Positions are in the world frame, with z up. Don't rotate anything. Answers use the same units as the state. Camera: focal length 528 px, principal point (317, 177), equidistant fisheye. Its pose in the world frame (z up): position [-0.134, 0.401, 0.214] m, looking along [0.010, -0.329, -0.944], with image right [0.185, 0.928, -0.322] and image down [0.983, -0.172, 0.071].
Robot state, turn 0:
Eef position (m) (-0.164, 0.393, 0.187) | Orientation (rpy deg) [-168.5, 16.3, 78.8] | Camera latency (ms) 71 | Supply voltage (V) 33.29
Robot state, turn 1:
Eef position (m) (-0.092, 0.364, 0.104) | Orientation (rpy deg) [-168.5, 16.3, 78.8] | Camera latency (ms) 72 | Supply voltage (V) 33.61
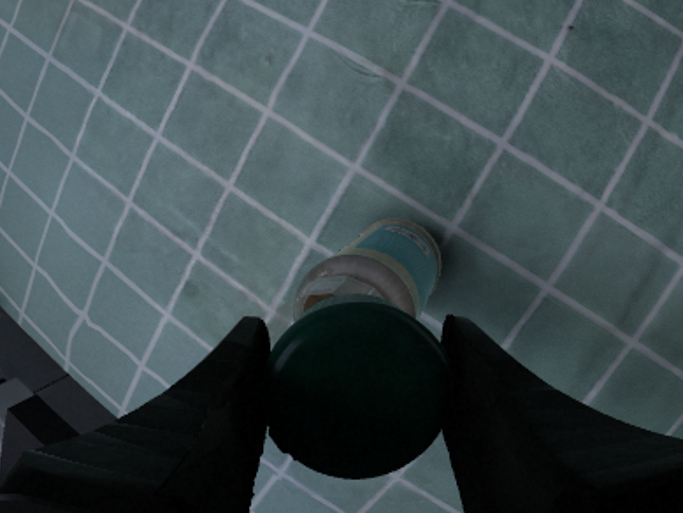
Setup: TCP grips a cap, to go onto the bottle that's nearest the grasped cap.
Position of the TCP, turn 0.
(-0.164, 0.393, 0.187)
